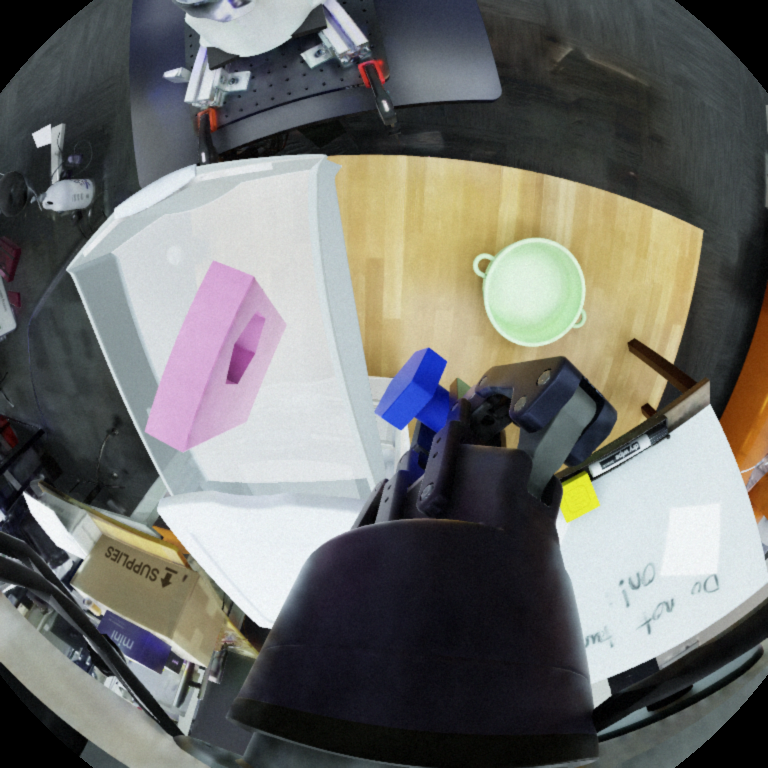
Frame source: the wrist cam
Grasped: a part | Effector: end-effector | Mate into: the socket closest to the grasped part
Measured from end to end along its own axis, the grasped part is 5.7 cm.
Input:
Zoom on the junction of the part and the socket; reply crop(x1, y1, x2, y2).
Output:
crop(140, 90, 530, 480)
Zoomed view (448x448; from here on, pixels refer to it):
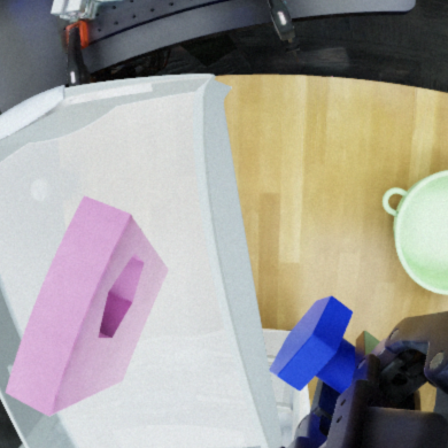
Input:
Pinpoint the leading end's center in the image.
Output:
(298, 334)
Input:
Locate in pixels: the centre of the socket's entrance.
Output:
(122, 297)
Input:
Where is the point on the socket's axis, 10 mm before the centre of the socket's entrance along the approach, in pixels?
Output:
(139, 305)
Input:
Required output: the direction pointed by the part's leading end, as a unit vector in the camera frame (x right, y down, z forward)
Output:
[-0.81, -0.57, -0.15]
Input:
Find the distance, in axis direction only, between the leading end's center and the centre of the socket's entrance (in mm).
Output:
87.5
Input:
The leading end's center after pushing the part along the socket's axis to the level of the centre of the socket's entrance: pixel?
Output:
(127, 260)
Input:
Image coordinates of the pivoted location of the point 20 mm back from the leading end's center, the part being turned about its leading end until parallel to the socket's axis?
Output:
(335, 351)
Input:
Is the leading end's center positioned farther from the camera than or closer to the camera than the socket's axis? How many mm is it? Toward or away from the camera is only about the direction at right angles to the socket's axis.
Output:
Can't tell exactly from this view: somewhere between 25.0 mm closer and 15.0 mm closer. I'd look again from closer, or from another side.
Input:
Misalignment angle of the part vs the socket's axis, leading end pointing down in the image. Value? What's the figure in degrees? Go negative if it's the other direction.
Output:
-12
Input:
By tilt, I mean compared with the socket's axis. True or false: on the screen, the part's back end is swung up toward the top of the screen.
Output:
False
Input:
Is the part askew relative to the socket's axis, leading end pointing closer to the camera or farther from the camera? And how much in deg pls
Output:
0 degrees
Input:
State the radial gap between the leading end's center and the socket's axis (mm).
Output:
24.5
